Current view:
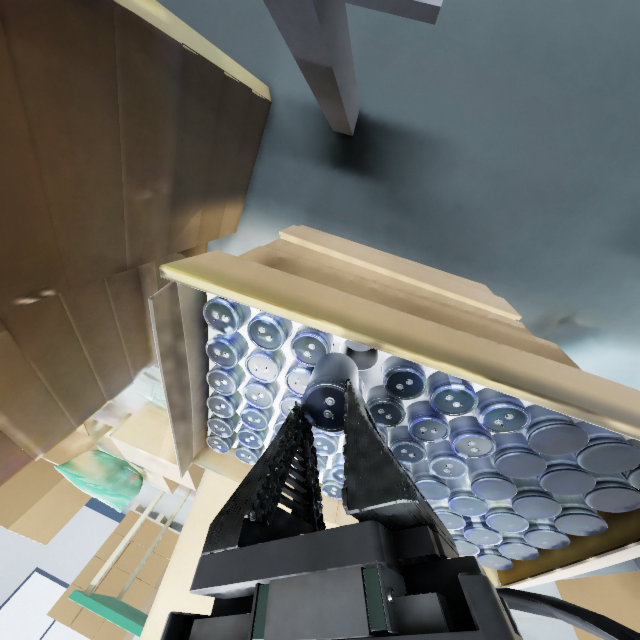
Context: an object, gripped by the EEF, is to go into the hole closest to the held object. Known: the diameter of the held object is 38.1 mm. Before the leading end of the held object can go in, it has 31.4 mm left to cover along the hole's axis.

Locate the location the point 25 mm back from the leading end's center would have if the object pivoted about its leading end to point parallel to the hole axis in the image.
(331, 393)

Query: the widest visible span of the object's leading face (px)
44 px

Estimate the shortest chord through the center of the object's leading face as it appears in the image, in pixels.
39 px

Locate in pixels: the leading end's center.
(336, 372)

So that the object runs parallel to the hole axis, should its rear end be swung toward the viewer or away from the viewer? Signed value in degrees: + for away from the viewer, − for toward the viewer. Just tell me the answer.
+13

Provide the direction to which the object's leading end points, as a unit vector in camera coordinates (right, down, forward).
[0.17, -0.25, 0.95]

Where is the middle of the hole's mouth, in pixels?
(358, 354)

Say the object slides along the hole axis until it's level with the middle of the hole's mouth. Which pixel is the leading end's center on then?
(340, 351)

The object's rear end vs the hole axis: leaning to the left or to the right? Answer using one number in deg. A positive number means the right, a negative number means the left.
+2

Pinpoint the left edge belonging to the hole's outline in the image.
(338, 351)

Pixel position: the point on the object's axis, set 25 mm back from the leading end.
(332, 387)
